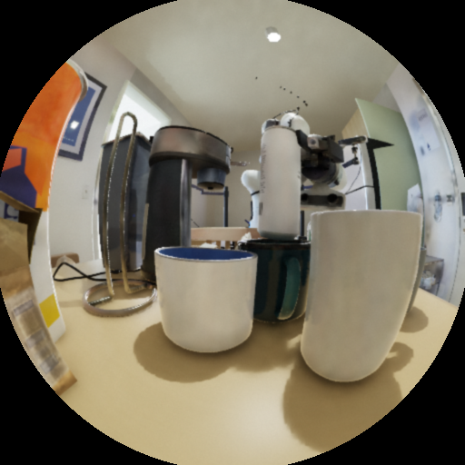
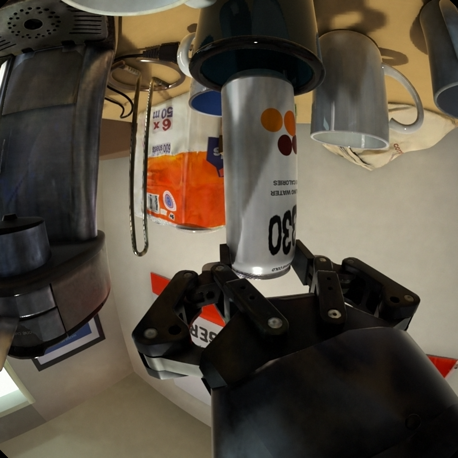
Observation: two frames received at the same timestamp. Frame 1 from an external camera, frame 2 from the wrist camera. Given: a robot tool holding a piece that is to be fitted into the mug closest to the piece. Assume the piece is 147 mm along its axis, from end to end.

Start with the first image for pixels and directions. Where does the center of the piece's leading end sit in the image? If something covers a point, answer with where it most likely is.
[277, 237]
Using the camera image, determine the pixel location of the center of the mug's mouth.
[276, 241]
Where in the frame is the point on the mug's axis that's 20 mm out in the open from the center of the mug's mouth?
[276, 226]
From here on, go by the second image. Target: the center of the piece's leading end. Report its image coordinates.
[256, 81]
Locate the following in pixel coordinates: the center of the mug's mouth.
[255, 76]
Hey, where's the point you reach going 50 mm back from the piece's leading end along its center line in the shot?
[260, 142]
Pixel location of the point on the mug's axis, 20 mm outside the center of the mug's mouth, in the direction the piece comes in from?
[255, 99]
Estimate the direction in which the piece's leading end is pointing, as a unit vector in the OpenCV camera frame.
[-0.05, -0.97, -0.23]
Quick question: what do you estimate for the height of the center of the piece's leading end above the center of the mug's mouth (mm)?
4.6 mm
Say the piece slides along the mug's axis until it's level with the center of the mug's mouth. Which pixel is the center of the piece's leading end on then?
[256, 76]
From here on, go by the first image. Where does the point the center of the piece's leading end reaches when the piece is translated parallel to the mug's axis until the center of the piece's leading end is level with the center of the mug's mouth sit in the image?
[277, 241]
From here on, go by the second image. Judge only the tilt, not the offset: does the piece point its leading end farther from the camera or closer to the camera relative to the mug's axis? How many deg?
0°
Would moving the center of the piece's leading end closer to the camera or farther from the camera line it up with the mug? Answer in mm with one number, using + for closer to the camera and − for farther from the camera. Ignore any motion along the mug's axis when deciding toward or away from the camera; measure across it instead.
-0.3
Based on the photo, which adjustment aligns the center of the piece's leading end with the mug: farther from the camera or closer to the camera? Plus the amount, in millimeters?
farther, 0.3 mm
